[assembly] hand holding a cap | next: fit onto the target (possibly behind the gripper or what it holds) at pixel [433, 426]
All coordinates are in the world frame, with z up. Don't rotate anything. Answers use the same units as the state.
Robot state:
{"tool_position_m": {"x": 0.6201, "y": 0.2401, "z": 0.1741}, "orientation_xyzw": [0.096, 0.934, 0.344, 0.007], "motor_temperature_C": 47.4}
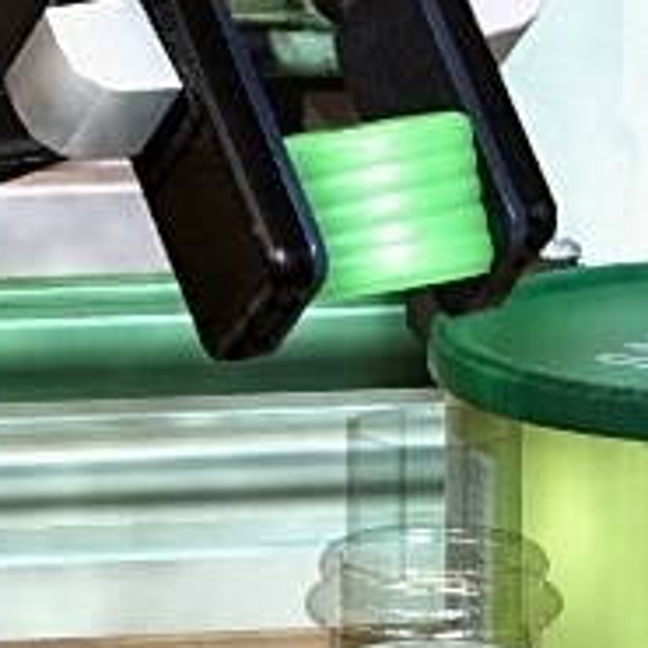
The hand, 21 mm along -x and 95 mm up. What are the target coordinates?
{"x": 0.5991, "y": 0.2401, "z": 0.2691}
